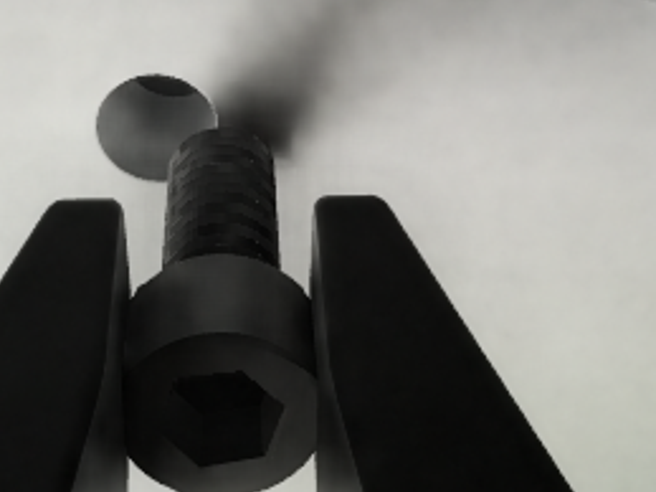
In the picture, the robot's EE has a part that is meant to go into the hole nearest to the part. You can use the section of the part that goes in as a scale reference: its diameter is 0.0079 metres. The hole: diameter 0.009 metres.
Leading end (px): (221, 169)
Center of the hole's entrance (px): (157, 129)
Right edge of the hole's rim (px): (216, 138)
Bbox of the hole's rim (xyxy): [97, 76, 216, 181]
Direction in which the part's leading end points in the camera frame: [-0.04, -0.46, 0.89]
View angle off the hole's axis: 30°
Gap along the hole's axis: 2 mm
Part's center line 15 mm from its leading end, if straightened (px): (209, 286)
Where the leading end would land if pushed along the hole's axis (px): (223, 153)
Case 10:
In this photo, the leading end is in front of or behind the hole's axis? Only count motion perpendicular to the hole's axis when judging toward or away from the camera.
Behind
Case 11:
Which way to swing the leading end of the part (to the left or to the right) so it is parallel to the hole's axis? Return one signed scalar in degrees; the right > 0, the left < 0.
3
